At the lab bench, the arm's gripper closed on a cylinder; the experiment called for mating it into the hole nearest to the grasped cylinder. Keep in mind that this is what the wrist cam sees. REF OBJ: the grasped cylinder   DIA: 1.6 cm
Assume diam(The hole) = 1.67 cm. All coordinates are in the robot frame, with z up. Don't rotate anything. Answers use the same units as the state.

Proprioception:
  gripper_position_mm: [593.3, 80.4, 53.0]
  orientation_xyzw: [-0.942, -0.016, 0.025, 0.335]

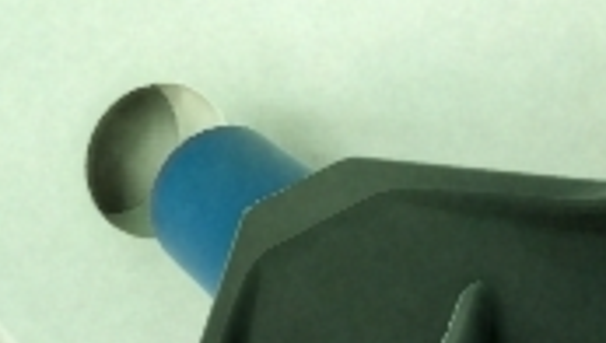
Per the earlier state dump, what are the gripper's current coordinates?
[593.3, 80.4, 53.0]
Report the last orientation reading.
[-0.942, -0.016, 0.025, 0.335]
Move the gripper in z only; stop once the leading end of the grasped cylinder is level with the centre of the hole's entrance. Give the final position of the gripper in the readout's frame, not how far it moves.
[593.3, 80.4, 43.9]
